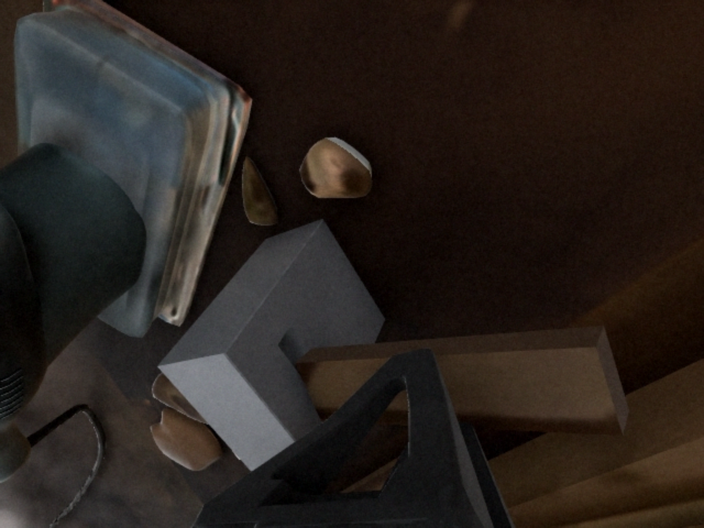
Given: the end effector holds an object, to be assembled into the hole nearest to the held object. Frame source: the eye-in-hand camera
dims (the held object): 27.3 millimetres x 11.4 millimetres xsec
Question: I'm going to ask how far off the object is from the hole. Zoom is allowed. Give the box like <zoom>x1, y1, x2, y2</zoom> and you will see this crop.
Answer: <zoom>250, 158, 620, 528</zoom>
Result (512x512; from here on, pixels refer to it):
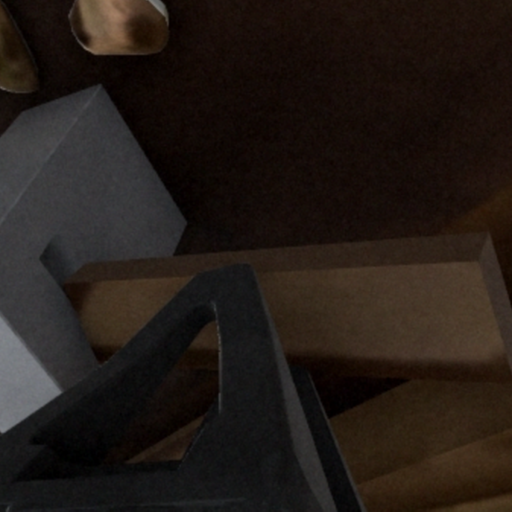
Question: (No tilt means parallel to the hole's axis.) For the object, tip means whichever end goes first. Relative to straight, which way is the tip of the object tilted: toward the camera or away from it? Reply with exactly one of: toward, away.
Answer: away
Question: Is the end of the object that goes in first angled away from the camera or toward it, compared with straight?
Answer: away
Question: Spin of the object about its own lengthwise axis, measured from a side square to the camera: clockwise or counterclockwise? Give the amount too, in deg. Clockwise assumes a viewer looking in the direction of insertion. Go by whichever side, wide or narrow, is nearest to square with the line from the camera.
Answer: Counterclockwise, 33°
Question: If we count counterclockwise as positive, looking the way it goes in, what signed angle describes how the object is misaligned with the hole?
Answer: -14°
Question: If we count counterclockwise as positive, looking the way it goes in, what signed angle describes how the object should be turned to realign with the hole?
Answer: 14°
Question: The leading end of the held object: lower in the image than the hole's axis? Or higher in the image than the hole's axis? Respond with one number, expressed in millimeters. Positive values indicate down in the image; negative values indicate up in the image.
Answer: +10.9
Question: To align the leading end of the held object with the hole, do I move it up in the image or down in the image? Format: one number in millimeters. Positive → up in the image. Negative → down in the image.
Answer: +10.9
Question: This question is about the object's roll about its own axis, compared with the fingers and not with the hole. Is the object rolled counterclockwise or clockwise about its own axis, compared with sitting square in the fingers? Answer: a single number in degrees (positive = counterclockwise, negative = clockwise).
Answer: -12
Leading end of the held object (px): x=92, y=313
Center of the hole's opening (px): x=72, y=278
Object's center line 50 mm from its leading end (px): x=234, y=311
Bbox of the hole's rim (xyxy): [38, 230, 104, 326]
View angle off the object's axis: 45°
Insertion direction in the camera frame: [-0.80, 0.23, 0.55]
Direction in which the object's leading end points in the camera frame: [-0.76, 0.16, 0.63]
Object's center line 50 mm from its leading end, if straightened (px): x=241, y=294
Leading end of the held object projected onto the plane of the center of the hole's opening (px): x=76, y=315
